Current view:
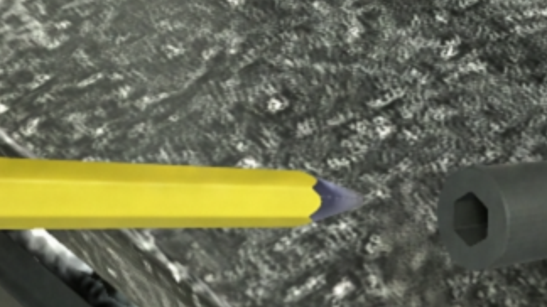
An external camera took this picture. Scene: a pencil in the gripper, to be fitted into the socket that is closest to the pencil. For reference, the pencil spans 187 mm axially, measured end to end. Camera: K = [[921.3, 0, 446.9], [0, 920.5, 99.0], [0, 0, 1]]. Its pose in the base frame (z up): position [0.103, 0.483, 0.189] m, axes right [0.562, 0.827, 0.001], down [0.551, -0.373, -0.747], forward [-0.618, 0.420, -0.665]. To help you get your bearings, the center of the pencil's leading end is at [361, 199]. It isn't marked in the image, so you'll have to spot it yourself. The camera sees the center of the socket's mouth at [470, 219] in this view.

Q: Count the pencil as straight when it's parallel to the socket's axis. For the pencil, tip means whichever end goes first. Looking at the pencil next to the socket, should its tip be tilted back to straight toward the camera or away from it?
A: Its tip should be tilted back toward the camera.

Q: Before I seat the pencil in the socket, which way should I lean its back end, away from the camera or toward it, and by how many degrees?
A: Away from the camera, by 5 degrees.

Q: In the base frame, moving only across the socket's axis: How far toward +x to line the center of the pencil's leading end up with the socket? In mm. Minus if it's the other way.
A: 4

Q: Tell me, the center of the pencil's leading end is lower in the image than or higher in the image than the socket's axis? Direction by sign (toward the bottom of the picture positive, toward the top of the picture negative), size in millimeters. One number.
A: -5

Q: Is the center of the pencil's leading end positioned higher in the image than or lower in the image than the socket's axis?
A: higher

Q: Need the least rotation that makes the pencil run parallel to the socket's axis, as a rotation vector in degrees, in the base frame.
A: [7, 0, 0]

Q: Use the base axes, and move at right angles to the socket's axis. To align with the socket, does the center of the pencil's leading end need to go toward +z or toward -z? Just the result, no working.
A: -z

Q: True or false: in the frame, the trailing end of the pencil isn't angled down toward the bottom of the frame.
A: True

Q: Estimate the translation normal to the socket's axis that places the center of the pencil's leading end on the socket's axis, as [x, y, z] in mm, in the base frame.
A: [3.6, -1.4, -3.0]

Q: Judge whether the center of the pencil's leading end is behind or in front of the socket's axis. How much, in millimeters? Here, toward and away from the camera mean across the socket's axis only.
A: 0 mm

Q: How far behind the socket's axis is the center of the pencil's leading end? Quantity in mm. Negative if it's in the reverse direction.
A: 0
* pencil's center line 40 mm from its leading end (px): [93, 195]
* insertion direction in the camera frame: [0.75, -0.01, 0.67]
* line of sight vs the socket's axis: 47°
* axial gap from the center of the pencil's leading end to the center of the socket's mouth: 20 mm
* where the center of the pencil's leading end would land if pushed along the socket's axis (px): [464, 188]
